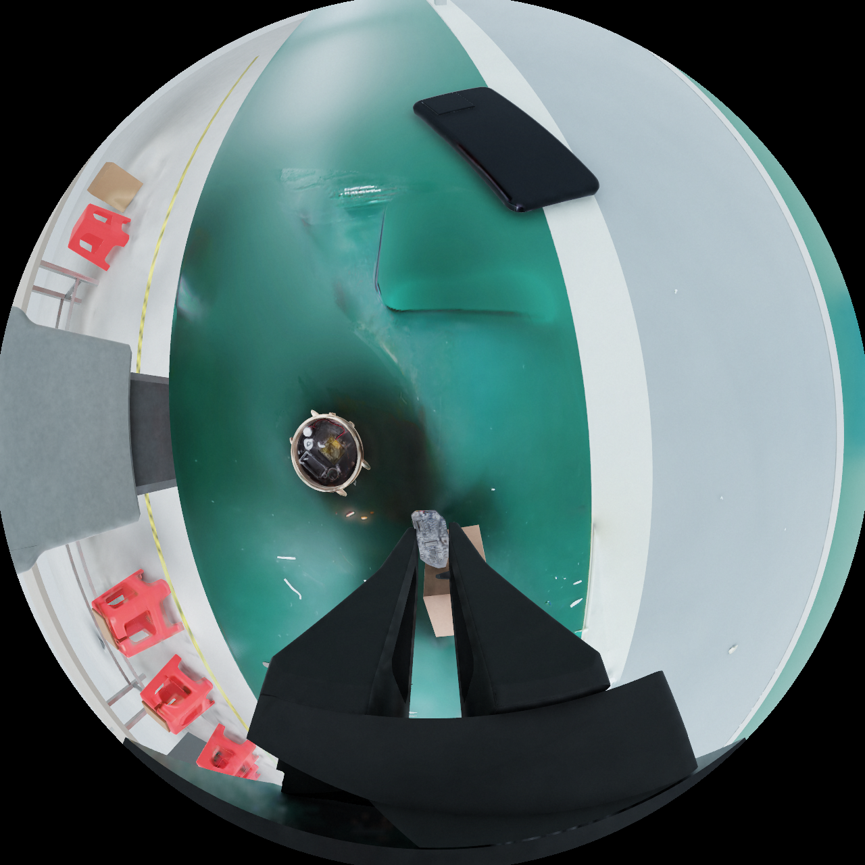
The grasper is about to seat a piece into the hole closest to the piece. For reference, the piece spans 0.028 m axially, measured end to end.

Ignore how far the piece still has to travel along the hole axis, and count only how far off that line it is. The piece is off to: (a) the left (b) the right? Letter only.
a
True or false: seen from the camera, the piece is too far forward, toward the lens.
False
